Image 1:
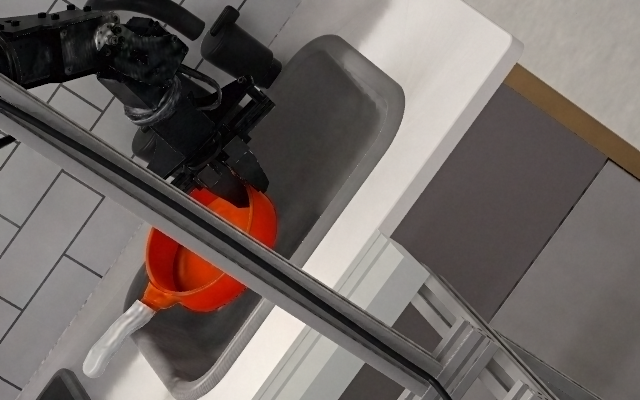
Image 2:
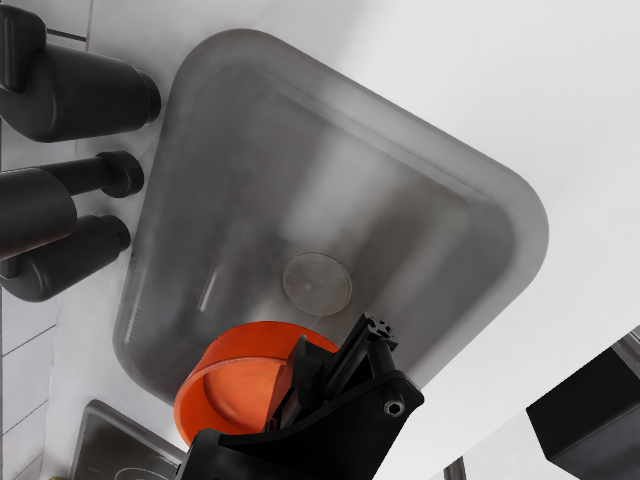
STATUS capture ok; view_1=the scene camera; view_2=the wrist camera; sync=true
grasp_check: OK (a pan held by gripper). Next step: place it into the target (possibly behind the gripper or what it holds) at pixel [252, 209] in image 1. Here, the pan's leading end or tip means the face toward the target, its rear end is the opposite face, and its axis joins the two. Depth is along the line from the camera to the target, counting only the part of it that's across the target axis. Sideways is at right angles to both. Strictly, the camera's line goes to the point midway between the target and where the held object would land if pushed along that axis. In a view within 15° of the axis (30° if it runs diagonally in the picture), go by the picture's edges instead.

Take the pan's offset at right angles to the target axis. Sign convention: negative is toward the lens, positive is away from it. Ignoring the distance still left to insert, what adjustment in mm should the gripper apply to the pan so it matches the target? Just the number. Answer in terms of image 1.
16
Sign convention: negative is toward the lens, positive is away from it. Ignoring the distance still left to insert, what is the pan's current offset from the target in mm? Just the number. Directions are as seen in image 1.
-16
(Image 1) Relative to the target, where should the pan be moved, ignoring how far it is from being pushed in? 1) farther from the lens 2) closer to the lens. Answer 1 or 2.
1
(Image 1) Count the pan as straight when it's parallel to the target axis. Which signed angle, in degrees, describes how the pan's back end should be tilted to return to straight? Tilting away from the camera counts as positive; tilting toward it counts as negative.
+13°
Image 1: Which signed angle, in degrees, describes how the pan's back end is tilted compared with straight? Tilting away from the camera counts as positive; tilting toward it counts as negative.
-13°
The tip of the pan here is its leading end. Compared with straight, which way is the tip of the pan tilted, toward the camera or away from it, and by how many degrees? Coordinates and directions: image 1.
Away from the camera, 13°
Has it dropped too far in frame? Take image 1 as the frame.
Yes
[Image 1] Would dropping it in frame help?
No
